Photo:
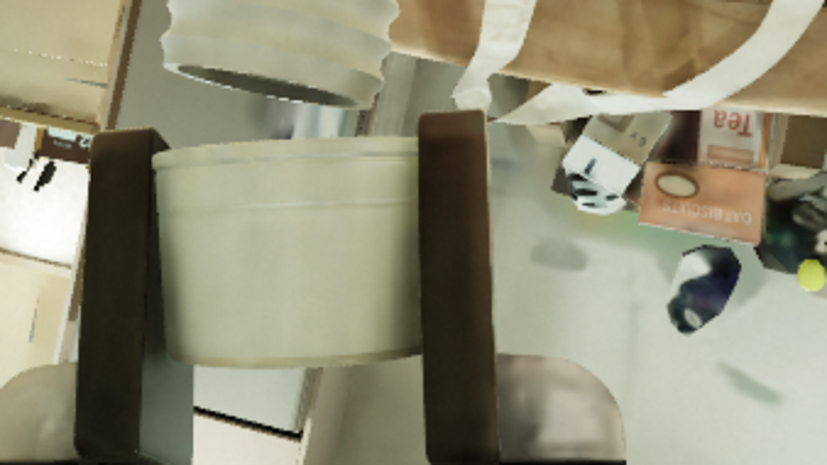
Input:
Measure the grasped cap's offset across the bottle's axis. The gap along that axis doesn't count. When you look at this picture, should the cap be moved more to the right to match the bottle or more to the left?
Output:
left

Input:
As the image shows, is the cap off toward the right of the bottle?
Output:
Yes

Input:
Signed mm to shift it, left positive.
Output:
4.2 mm

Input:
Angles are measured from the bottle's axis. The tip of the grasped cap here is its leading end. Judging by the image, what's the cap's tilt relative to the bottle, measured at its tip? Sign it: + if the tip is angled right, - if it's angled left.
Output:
-14°

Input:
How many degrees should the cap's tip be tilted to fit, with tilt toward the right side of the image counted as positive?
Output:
14°
